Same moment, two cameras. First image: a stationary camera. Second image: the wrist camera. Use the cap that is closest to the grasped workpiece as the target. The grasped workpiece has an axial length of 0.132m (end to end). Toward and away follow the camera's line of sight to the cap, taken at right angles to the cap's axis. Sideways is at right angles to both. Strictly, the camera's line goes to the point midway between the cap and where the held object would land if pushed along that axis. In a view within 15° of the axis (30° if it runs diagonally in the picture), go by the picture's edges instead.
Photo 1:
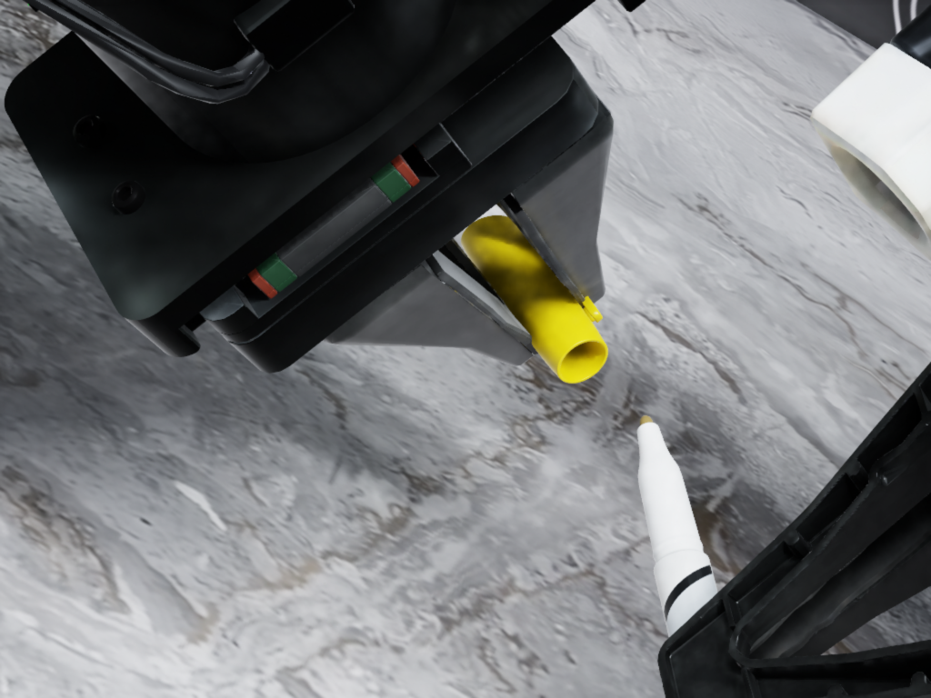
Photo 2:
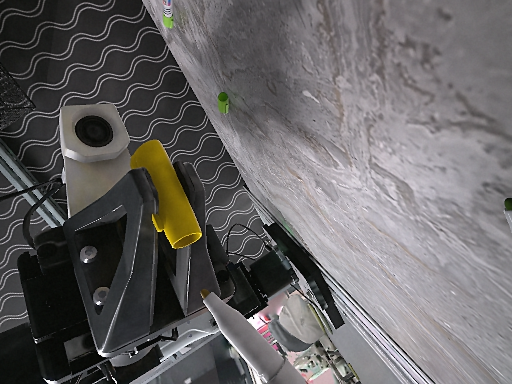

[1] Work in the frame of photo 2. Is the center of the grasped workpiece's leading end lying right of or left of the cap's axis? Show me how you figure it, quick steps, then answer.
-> Leading end at [201, 289], cap at [187, 240]
Gap along the axis ≈ 17.6 mm
Pushed straight in, it lands at [180, 241]
Its miss has a component of 6.8 px left
Scale that way ≈ 3.06 px/mm
Offset = 6.8 / 3.06 = 2.2 mm
=> left
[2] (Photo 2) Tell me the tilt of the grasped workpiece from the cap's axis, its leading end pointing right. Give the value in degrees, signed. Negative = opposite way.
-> -17
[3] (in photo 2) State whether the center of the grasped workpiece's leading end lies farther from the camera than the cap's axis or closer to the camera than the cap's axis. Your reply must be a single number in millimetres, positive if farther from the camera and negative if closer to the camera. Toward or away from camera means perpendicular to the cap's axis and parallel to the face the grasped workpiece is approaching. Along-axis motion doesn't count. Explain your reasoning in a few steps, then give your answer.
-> Photo 2: leading end at [201, 289], cap at [187, 240]
Photo 1: leading end at [644, 416], cap at [582, 361]
Let g be the gap along the axis, d the offset away from photo 2's camera, and s the offset to the right in photo 2
s ≈ -2.2 mm
In photo 2 it looks 15.9 mm out along the axis: 0.95 g + 0.3 d = 15.9
In photo 1 it looks 14.8 mm out along the axis: 0.78 g - 0.57 d + 0.25 s = 14.8
Solving: g = 17.6 mm, d = -2.8 mm
=> -2.8
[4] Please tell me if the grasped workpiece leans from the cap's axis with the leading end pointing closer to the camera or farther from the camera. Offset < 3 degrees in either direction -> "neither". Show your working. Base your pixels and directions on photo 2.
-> If it were straight, the grasped workpiece would be seen about 81° from end-on
It's seen about 88° from end-on
Its rear end leans 88 - 81 = 7° farther from the camera, so its leading end points closer to the camera
=> closer
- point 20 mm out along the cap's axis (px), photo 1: [633, 430]
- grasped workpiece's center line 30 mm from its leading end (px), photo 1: [678, 553]
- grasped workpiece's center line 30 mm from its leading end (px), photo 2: [268, 364]
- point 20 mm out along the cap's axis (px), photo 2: [211, 294]
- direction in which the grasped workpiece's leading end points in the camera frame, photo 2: [-0.69, -0.71, 0.14]
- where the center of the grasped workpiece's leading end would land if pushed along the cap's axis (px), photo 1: [599, 356]
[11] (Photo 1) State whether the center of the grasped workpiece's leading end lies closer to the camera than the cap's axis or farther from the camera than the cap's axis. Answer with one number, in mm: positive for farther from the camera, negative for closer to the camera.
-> 1.7
